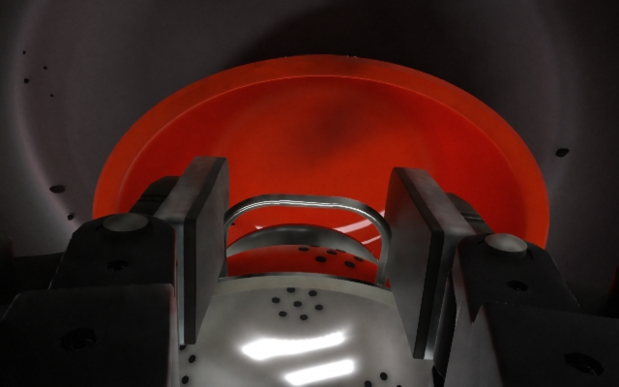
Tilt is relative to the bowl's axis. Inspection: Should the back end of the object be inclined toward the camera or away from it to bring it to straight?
The back end should be inclined 2° away from the camera.
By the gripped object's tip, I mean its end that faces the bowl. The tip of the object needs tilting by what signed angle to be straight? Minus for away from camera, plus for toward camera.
+2°
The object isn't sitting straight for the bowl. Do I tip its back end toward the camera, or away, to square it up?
Away
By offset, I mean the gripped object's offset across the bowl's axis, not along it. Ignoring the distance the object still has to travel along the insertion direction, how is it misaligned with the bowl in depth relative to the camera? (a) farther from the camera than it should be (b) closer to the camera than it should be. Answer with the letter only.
b
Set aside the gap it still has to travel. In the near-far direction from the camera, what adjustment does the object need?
Move it farther from the camera.
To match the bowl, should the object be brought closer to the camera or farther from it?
Farther
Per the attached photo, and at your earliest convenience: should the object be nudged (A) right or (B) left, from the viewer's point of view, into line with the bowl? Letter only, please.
A
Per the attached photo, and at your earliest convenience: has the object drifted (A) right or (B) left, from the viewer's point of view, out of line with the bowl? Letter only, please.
B
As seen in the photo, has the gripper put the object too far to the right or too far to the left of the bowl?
It has put it too far to the left.
